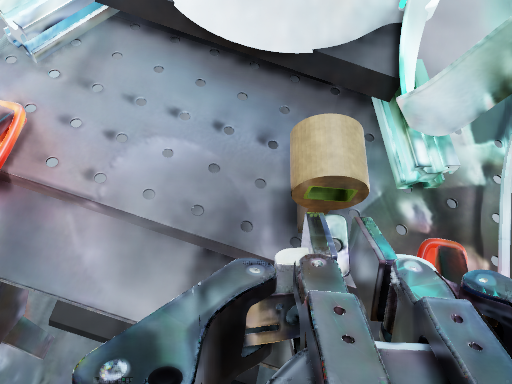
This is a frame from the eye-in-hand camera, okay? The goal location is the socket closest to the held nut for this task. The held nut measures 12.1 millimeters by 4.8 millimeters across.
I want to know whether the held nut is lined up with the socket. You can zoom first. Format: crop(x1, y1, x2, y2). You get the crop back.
crop(270, 150, 370, 250)
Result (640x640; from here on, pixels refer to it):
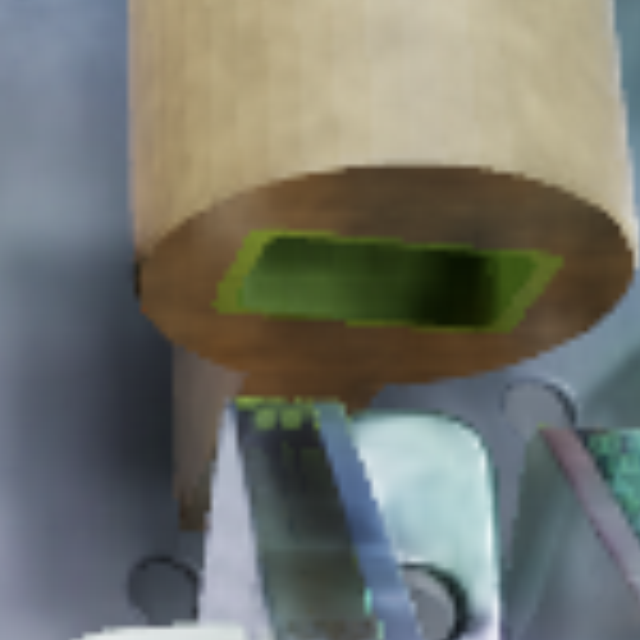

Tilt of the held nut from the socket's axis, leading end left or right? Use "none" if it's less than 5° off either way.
none

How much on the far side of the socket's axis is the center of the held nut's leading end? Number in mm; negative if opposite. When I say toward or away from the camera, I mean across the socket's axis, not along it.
+2

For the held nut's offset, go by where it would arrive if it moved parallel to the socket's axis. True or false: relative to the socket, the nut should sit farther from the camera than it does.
False

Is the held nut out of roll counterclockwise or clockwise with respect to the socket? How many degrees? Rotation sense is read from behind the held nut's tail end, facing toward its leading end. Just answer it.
14° counterclockwise

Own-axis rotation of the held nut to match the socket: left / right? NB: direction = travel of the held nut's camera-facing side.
Right

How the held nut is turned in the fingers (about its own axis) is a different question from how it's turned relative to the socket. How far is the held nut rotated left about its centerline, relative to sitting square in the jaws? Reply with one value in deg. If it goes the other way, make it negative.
+7
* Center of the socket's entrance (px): (383, 283)
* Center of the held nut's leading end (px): (392, 419)
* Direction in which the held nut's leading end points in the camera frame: [0.00, -0.93, 0.37]
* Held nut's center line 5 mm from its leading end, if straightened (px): (396, 493)
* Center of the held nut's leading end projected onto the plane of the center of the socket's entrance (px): (384, 299)
